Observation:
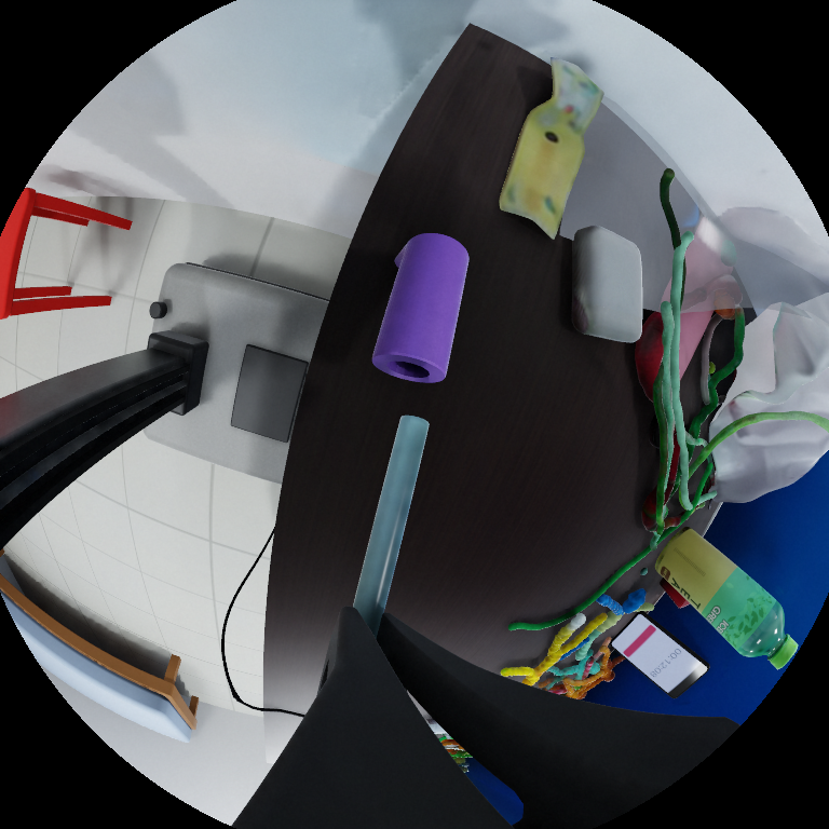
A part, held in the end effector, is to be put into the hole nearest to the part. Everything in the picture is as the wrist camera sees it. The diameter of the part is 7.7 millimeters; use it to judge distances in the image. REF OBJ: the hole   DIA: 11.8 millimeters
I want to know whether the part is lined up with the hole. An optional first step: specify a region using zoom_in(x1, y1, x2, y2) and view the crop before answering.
zoom_in(270, 330, 520, 580)
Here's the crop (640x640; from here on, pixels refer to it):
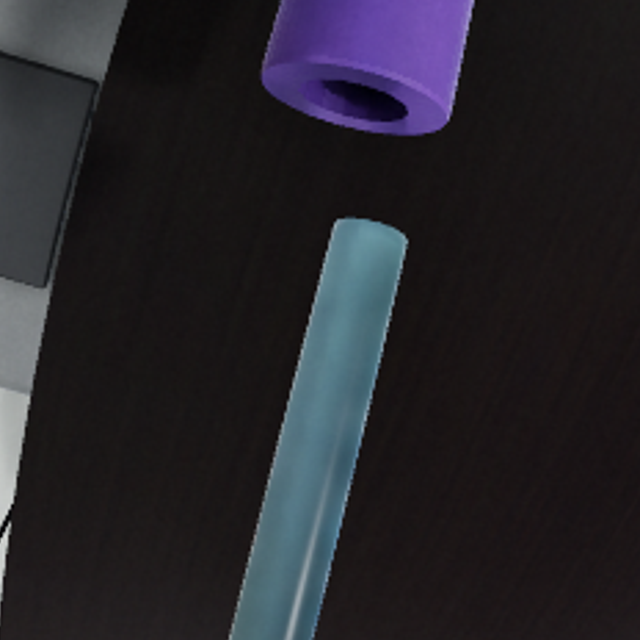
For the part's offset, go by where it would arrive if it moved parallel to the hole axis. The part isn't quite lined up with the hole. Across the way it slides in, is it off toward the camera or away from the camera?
away
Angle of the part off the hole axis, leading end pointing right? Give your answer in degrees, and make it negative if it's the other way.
1
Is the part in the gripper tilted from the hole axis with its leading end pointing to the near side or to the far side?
Far side
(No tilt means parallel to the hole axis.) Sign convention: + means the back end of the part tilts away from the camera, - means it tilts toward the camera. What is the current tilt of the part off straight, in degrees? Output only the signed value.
-9
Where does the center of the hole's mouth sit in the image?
[353, 101]
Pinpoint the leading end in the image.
[370, 232]
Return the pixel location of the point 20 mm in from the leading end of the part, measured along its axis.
[323, 425]
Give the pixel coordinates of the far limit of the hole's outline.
[351, 117]
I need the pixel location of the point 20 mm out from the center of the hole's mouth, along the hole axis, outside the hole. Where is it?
[308, 291]
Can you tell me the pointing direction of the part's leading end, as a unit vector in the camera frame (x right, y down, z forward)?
[0.23, -0.92, 0.33]
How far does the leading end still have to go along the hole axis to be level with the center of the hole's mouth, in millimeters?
12.7 mm
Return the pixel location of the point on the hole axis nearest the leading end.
[325, 219]
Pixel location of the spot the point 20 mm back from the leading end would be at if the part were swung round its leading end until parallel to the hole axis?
[327, 425]
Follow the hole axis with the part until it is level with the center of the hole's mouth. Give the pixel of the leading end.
[397, 116]
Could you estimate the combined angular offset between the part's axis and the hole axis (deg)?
9
